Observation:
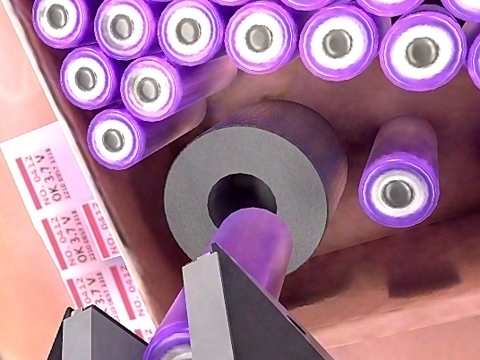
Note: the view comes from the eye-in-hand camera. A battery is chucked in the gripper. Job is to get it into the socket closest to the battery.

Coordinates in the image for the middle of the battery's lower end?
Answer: (254, 241)
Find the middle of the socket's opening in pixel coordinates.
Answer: (241, 206)
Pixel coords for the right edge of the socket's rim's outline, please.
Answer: (277, 211)
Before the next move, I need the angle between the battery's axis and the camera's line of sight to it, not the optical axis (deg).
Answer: 22°
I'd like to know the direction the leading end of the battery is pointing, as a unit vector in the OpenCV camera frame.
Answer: [0.37, -0.30, 0.88]
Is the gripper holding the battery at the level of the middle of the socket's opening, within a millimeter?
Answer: no
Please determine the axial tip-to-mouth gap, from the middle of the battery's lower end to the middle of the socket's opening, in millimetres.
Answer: 33.2 mm
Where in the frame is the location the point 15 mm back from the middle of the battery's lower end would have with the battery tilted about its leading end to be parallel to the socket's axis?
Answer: (239, 263)
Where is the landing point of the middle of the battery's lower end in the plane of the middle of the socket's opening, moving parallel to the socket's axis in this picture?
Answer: (280, 203)
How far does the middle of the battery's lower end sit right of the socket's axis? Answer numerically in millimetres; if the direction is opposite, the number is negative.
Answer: 11.2
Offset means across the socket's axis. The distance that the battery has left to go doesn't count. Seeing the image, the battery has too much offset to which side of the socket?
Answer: The right
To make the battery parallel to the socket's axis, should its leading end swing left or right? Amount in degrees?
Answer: right, 4°
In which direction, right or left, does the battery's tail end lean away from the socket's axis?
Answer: right
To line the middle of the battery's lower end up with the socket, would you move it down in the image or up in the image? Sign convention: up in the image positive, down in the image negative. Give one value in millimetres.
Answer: -2.7
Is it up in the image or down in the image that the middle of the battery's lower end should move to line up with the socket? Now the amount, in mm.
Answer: down, 2.7 mm
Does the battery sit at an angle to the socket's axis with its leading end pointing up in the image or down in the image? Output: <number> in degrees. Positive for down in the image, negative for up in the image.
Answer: 0
